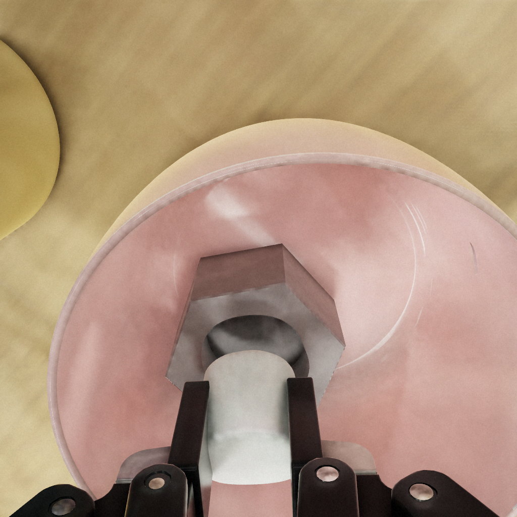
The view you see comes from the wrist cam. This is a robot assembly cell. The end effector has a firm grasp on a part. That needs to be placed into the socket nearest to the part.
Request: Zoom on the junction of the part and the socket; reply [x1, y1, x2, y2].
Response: [90, 217, 390, 517]
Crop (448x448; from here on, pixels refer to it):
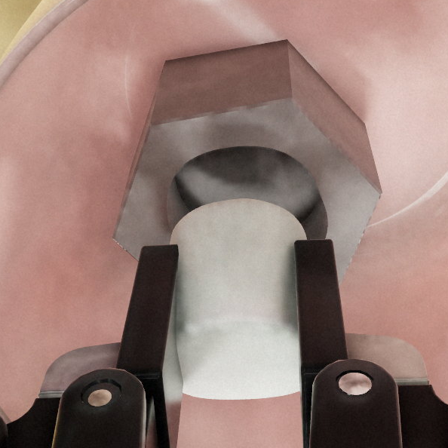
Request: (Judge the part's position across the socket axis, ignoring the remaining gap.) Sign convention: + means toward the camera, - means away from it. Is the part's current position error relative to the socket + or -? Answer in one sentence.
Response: The error is +.
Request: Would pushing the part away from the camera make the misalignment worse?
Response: No
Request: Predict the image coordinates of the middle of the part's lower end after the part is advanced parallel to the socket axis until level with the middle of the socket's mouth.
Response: (241, 207)
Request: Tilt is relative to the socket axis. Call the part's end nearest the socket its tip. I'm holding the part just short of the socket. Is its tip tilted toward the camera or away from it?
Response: Toward the camera.
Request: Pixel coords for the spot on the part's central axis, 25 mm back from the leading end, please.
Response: (241, 350)
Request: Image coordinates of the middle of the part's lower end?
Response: (240, 238)
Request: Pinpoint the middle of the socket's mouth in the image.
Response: (245, 217)
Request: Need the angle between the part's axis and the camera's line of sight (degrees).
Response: 53°
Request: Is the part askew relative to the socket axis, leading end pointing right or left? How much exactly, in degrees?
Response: Left, 1°
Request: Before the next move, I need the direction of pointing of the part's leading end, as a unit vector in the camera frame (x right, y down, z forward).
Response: [-0.01, -0.66, 0.75]
